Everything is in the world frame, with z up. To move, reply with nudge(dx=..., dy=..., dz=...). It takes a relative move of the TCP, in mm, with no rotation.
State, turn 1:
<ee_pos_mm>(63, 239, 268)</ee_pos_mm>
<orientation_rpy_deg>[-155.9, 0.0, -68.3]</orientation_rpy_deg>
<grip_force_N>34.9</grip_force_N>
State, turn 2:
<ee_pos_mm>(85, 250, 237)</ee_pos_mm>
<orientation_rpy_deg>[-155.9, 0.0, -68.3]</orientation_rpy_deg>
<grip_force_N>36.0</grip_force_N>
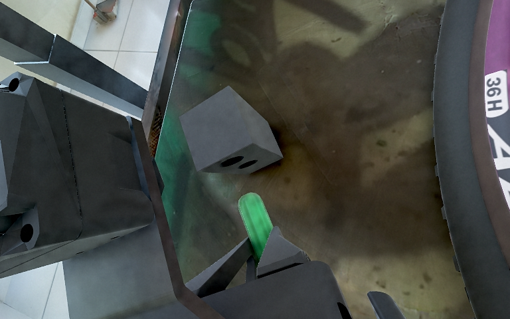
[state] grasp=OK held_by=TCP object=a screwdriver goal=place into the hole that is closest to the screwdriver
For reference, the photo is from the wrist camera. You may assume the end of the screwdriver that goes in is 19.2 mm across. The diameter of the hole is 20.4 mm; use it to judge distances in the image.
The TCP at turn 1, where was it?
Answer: (63, 239, 268)
